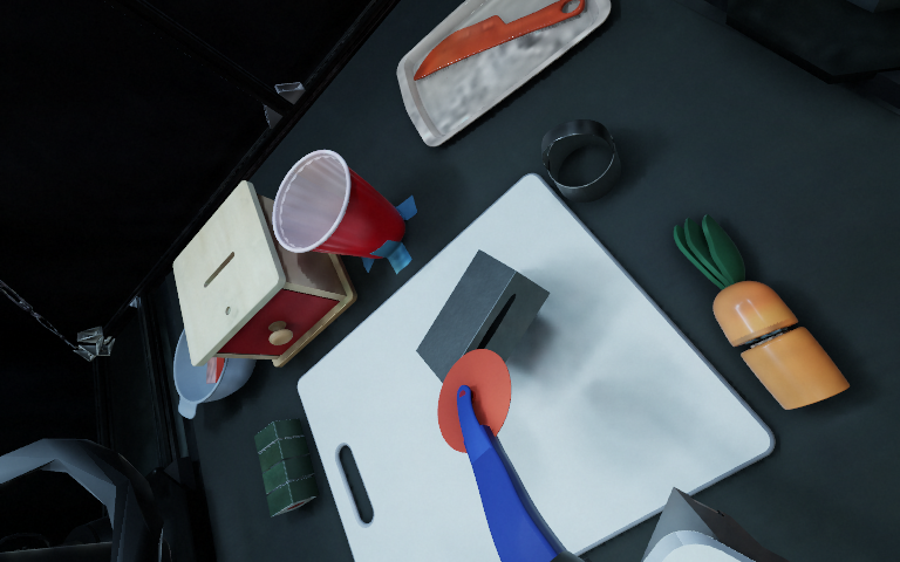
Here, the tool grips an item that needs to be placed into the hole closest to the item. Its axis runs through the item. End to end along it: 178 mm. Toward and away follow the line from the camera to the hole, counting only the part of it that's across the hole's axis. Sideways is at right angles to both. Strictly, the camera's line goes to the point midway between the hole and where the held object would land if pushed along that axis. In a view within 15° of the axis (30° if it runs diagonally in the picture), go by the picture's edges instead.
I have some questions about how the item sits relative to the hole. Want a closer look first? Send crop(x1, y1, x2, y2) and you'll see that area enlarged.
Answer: crop(310, 102, 770, 562)
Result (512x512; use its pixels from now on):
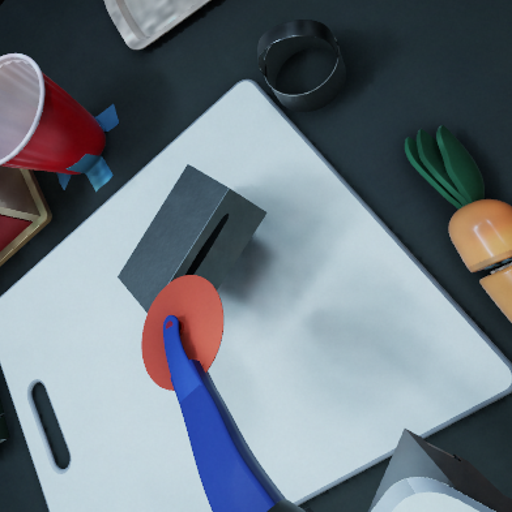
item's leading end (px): (160, 292)
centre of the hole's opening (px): (201, 256)
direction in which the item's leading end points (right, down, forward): [-0.34, -0.49, 0.80]
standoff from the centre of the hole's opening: 3.5 mm
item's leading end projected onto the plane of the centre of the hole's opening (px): (157, 289)
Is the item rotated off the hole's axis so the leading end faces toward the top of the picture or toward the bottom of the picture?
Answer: up
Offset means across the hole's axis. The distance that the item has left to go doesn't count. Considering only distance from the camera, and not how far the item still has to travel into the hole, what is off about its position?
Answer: It is too close to the camera
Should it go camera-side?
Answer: No.
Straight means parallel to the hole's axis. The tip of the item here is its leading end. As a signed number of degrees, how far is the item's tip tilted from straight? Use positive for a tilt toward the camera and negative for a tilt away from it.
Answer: -2.5°
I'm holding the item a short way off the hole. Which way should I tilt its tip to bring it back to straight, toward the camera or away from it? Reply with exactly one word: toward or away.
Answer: toward
